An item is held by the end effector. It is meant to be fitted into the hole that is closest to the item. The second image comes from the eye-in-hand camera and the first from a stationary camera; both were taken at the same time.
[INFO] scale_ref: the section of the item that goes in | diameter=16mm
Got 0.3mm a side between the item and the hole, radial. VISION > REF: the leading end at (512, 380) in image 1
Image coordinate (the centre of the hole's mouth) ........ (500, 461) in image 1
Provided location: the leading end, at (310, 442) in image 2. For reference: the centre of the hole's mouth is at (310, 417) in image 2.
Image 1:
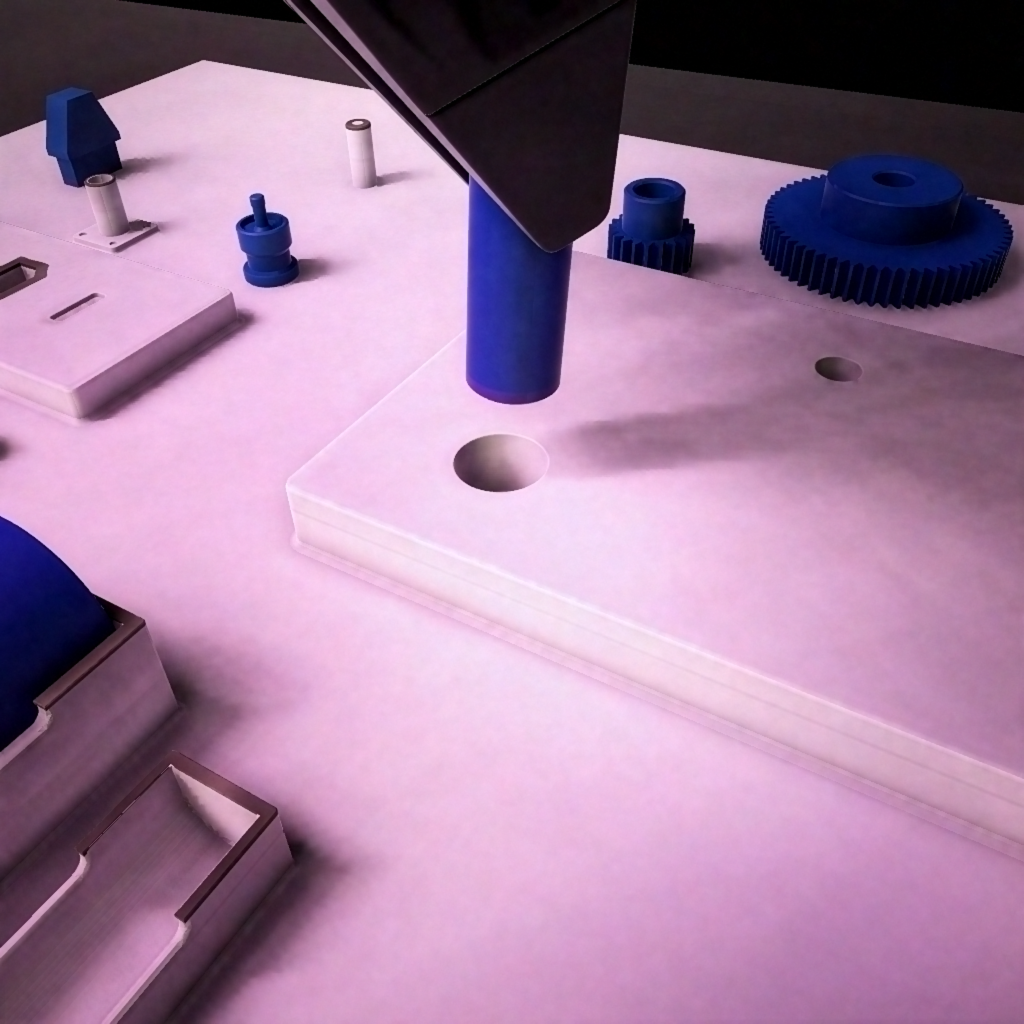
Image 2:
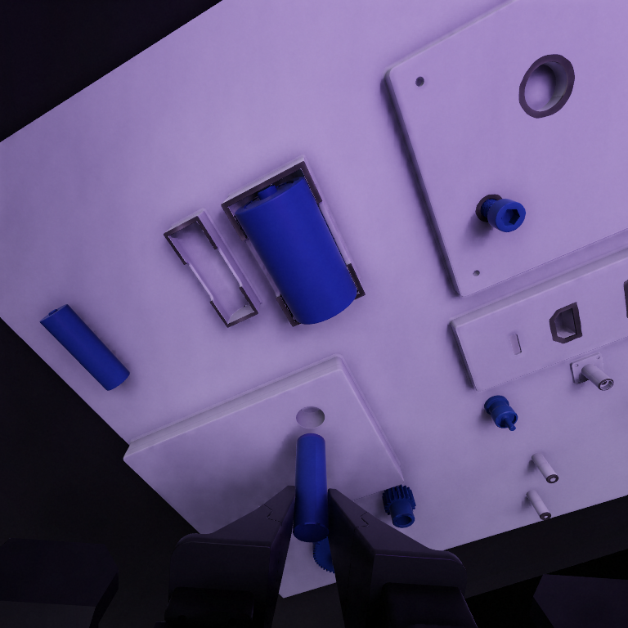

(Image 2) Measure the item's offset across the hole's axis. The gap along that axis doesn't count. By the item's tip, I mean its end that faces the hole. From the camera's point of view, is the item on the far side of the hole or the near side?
The far side
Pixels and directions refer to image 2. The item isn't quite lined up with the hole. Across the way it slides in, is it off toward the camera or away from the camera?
away
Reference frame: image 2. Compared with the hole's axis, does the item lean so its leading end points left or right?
right
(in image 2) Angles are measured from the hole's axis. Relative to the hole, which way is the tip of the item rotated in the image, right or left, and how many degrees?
Right, 2 degrees
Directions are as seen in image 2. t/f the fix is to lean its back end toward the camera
true
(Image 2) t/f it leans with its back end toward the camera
false
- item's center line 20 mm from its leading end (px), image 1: (519, 270)
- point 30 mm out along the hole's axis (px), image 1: (495, 311)
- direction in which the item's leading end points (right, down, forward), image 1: [-0.05, 0.77, 0.64]
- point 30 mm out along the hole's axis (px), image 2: (311, 458)
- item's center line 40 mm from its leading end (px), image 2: (310, 512)
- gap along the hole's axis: 16 mm
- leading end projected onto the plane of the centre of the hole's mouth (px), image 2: (310, 421)
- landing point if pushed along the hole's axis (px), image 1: (514, 456)
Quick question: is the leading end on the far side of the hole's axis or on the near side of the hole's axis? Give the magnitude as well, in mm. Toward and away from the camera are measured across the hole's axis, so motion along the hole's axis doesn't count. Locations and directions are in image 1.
far side, 1 mm
